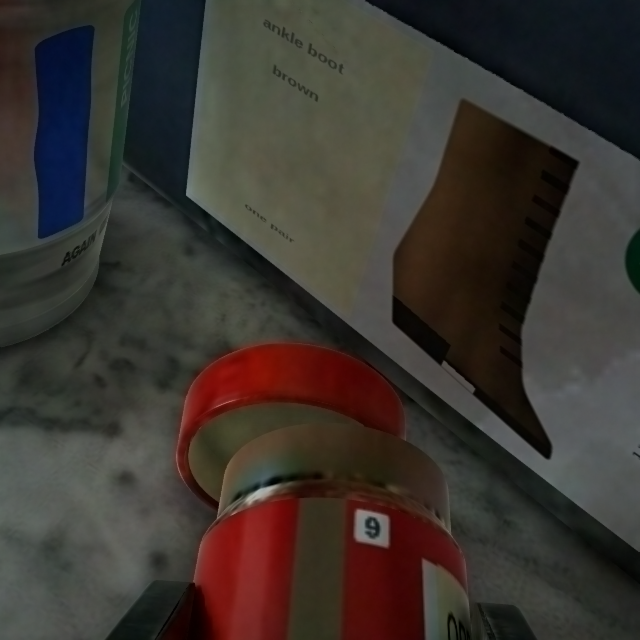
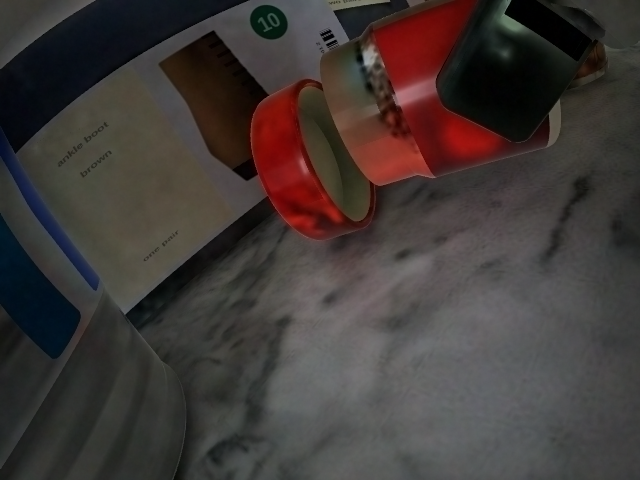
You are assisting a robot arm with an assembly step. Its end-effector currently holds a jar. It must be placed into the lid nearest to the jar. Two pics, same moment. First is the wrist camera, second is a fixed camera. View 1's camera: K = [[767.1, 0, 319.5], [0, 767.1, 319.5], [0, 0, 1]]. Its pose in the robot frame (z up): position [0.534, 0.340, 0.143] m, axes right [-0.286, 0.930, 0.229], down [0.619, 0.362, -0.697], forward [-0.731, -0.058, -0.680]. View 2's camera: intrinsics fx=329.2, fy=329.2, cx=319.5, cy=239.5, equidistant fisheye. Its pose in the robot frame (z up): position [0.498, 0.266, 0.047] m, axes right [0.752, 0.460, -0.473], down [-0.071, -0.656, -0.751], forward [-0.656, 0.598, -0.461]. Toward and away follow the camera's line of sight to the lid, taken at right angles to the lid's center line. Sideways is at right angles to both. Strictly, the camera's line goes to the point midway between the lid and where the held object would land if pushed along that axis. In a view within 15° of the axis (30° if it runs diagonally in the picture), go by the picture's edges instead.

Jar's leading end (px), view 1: (335, 493)
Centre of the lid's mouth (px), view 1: (290, 472)
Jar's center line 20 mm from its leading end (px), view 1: (329, 599)
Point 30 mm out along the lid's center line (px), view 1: (276, 626)
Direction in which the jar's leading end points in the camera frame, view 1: [0.06, -0.69, 0.72]
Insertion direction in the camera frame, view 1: [0.05, -0.69, 0.72]
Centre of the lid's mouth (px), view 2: (341, 150)
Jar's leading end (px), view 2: (359, 116)
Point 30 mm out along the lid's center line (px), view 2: (447, 112)
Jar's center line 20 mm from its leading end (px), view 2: (426, 92)
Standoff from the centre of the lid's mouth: 0.0064 m
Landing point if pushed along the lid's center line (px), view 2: (339, 125)
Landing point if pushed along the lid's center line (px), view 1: (336, 464)
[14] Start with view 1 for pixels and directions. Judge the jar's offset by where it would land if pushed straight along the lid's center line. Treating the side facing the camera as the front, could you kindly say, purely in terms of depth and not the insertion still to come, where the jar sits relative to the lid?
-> In front of it
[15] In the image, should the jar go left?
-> Yes
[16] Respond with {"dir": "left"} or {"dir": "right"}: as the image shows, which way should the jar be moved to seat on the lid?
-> {"dir": "left"}
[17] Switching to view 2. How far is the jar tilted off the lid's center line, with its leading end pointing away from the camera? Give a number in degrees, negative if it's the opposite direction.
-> 0
